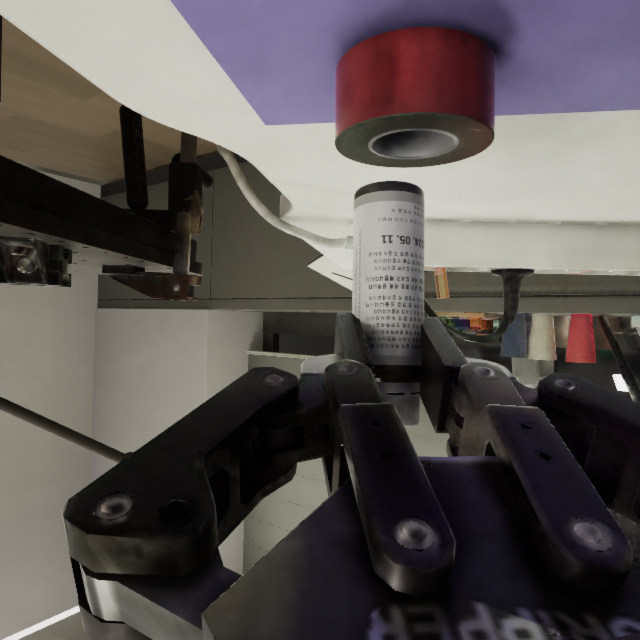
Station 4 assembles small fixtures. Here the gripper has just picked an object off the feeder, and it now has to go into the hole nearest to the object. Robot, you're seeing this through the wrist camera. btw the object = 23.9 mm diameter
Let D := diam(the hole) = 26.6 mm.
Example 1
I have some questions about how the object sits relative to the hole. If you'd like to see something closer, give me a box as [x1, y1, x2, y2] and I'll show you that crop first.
[230, 40, 610, 420]
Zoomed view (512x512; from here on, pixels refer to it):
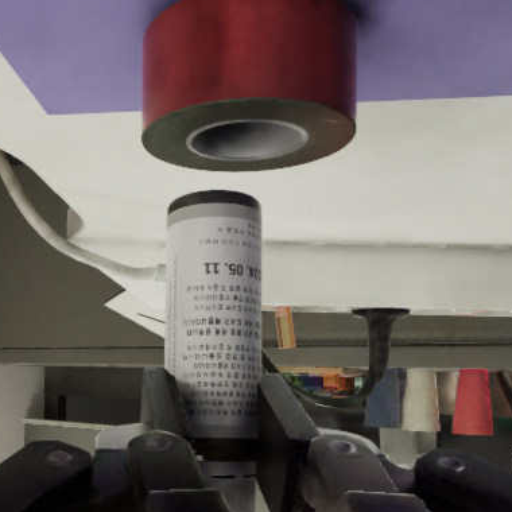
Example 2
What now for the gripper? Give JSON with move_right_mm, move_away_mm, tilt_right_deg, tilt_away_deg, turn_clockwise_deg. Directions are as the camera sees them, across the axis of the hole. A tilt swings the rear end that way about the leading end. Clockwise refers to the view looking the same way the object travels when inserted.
{"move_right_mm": 7.5, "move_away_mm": -2.8, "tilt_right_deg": -1, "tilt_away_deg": 5, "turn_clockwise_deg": 0}
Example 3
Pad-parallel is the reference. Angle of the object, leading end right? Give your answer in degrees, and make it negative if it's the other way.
0
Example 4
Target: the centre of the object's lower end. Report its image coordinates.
(214, 204)
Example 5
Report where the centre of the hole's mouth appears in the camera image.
(246, 142)
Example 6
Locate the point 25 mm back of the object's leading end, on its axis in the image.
(213, 301)
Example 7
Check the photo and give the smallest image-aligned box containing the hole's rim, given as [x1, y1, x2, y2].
[191, 121, 302, 158]
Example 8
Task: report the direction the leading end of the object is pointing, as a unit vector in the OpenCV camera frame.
[0.02, -1.00, 0.08]
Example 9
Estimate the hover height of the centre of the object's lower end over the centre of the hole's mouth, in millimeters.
14.6
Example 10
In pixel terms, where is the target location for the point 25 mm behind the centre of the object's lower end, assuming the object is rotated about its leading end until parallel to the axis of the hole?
(211, 302)
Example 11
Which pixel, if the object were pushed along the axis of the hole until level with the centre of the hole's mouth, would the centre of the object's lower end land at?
(215, 146)
